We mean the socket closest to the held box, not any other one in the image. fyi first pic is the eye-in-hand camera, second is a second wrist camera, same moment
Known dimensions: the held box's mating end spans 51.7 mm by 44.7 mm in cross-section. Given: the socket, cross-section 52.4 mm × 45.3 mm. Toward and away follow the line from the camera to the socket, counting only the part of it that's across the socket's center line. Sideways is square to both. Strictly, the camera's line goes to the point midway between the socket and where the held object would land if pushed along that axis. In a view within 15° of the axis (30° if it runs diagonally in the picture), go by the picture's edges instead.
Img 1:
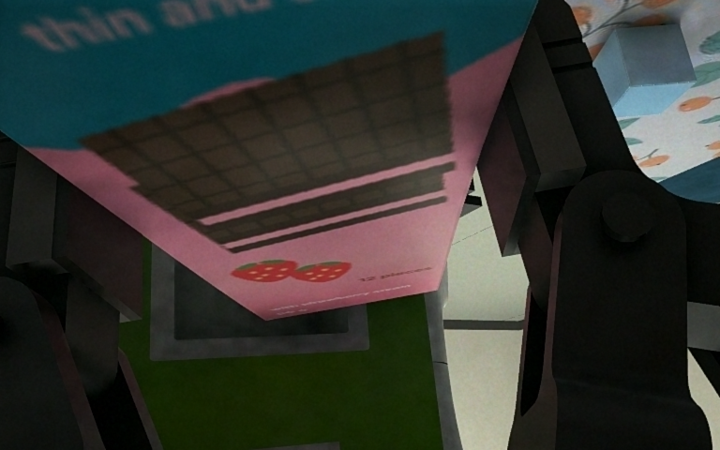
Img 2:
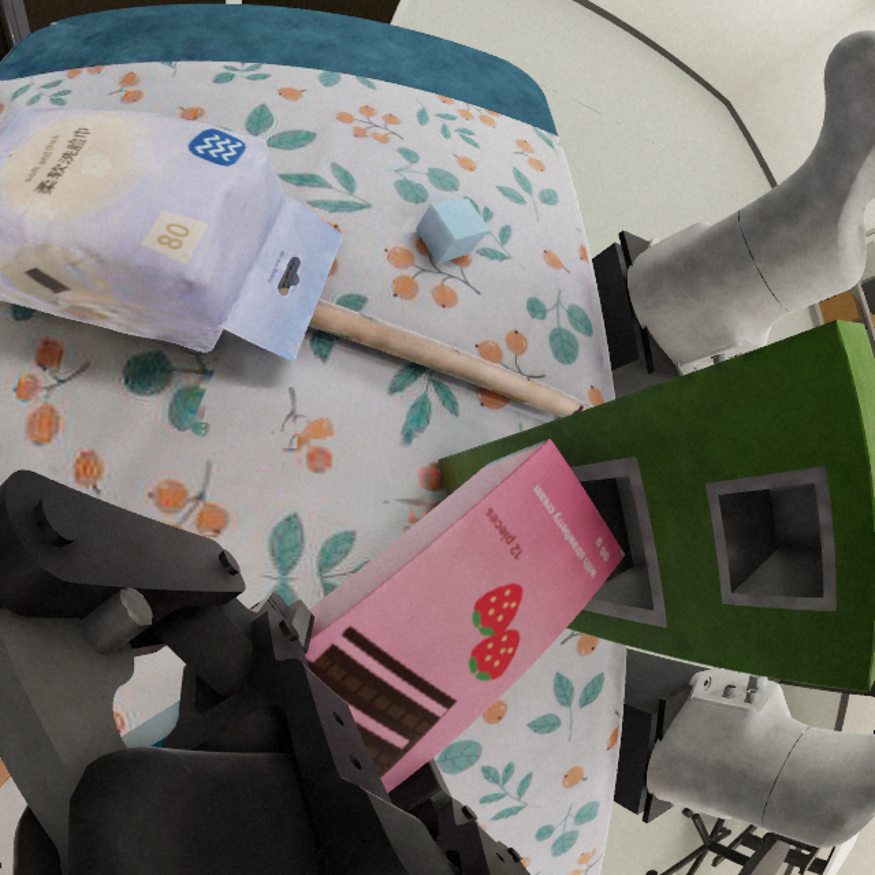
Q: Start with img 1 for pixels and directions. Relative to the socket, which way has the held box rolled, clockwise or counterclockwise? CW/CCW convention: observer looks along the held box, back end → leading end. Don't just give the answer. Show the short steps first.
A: Across its leading end, its midline runs from x=255, y=247 to x=425, y=218
Matched to the socket, that would run from x=255, y=241 to x=426, y=224
So it's rolled about 4° counterclockwise
Answer: Counterclockwise
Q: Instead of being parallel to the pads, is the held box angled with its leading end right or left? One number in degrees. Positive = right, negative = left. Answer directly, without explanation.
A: 0
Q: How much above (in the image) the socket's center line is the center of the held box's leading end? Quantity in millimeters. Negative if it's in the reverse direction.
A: 6.7
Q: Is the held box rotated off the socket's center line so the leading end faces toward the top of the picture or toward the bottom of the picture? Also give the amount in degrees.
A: 5° up
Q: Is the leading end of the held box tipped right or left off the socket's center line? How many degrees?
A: 21° right
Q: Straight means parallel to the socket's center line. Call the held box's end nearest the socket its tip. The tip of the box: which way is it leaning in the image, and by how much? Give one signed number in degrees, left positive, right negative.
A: -21°
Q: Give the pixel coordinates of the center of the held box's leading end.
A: x=340, y=233
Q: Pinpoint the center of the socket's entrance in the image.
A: x=262, y=263
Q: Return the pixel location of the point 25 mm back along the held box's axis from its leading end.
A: x=333, y=207
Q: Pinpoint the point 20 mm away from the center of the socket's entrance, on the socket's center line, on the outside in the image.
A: x=275, y=242
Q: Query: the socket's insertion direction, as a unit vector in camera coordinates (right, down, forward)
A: [-0.31, 0.33, 0.89]
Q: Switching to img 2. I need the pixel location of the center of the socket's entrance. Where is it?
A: x=601, y=544
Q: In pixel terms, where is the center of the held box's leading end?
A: x=554, y=505
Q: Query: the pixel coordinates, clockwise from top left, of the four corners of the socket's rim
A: x=553, y=485, x=629, y=474, x=654, y=610, x=577, y=596
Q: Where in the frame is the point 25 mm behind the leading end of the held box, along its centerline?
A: x=511, y=547
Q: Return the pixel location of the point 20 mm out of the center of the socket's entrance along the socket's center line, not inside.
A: x=564, y=561
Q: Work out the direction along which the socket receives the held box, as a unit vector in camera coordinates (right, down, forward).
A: [0.90, -0.19, 0.40]
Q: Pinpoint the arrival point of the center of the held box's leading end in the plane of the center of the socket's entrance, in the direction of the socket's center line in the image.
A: x=583, y=494
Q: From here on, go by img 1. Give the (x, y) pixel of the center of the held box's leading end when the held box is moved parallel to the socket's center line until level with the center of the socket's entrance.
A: x=326, y=248
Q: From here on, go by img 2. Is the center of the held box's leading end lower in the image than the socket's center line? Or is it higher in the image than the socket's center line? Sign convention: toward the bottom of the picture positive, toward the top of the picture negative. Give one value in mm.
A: -21.3
